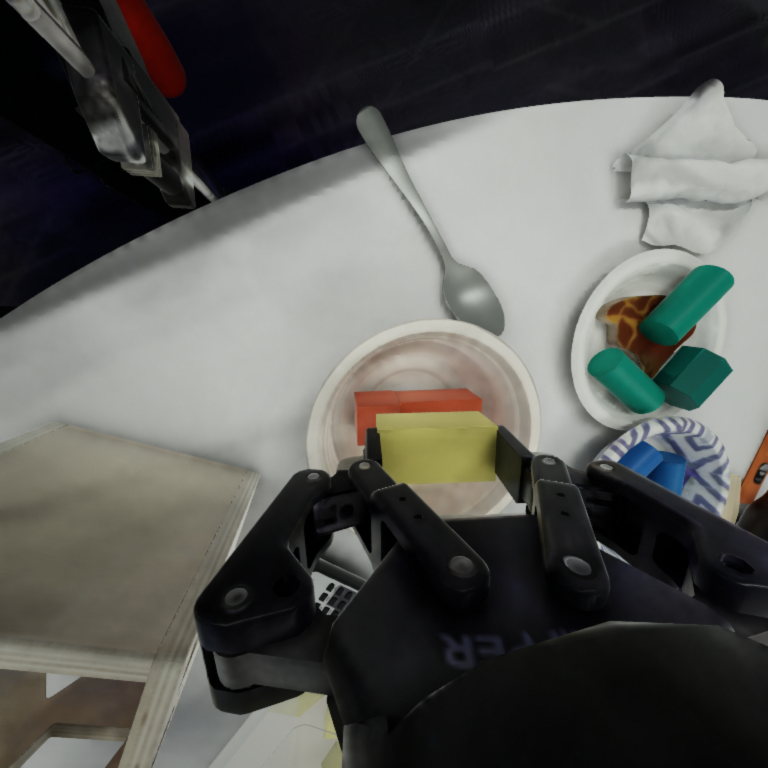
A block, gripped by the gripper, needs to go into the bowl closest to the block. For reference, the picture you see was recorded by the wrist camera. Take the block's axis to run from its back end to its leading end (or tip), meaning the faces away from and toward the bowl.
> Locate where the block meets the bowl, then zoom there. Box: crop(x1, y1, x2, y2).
crop(200, 170, 640, 610)
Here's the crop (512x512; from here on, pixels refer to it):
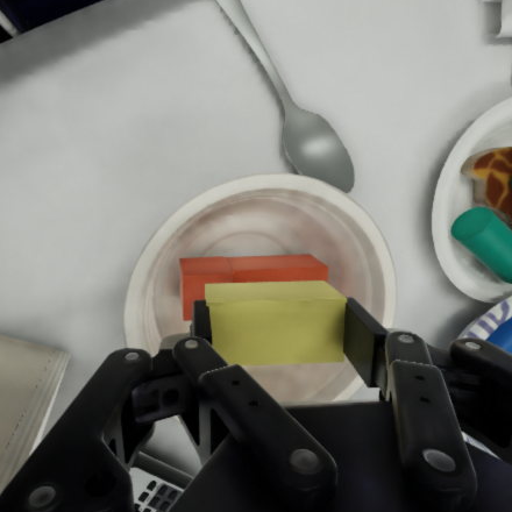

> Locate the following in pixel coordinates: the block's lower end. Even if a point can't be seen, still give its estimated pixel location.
(264, 309)

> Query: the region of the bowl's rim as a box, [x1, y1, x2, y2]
[139, 189, 384, 428]

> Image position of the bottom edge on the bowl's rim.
(265, 428)

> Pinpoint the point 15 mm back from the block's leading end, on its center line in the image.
(270, 320)

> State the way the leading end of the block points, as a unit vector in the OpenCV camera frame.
[-0.05, -0.18, 0.98]

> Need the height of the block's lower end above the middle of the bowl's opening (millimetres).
14.3 mm

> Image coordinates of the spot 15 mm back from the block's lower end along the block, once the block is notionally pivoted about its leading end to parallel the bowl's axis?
(274, 321)

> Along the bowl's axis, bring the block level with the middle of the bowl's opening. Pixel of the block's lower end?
(256, 300)

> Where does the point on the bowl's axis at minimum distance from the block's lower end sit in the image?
(277, 328)

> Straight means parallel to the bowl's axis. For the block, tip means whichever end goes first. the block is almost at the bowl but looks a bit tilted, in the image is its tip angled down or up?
its tip is angled down.

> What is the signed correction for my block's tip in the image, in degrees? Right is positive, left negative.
-7°

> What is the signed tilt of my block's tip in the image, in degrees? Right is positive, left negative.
7°

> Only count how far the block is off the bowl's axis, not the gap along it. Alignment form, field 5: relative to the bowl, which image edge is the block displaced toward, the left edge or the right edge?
Left edge

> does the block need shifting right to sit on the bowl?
yes

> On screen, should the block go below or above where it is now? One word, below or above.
below

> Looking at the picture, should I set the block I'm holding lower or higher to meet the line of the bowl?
lower

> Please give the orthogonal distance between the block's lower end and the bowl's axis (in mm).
12.7 mm
